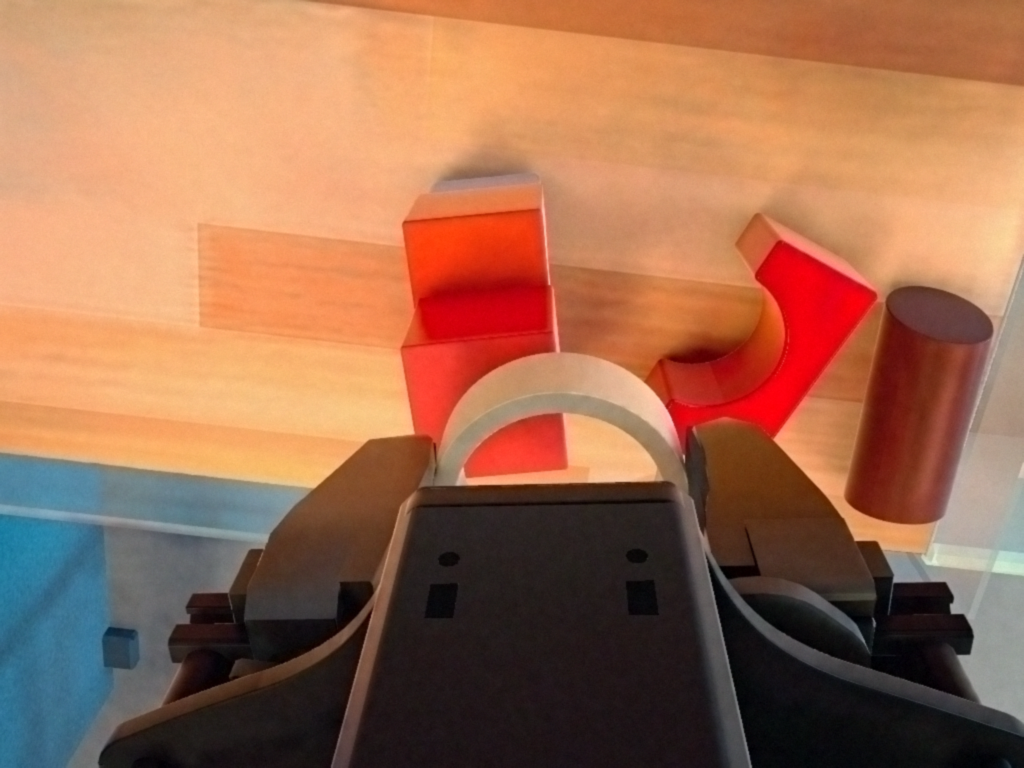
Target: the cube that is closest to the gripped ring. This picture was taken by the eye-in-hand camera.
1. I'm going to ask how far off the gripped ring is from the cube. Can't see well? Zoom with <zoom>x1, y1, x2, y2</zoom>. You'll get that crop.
<zoom>210, 158, 820, 768</zoom>
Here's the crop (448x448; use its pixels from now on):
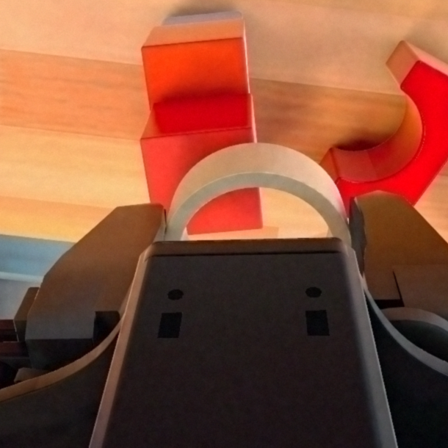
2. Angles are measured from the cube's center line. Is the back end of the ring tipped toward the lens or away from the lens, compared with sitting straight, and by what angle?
Away from the lens, 2°
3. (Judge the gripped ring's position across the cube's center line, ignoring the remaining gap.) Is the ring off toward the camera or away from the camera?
toward the camera
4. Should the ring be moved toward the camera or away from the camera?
away from the camera
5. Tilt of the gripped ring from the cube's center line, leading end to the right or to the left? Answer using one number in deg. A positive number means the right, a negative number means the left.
0
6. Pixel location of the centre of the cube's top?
[202, 185]
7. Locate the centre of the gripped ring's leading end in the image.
[256, 222]
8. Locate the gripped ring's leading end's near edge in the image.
[263, 142]
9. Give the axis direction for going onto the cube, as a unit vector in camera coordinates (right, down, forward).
[0.03, -0.40, 0.92]
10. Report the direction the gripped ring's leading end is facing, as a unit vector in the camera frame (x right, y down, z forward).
[0.04, -0.43, 0.90]
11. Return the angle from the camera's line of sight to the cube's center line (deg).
25
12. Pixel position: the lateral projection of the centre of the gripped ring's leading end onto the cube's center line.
[197, 223]
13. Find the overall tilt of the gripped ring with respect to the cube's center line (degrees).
2
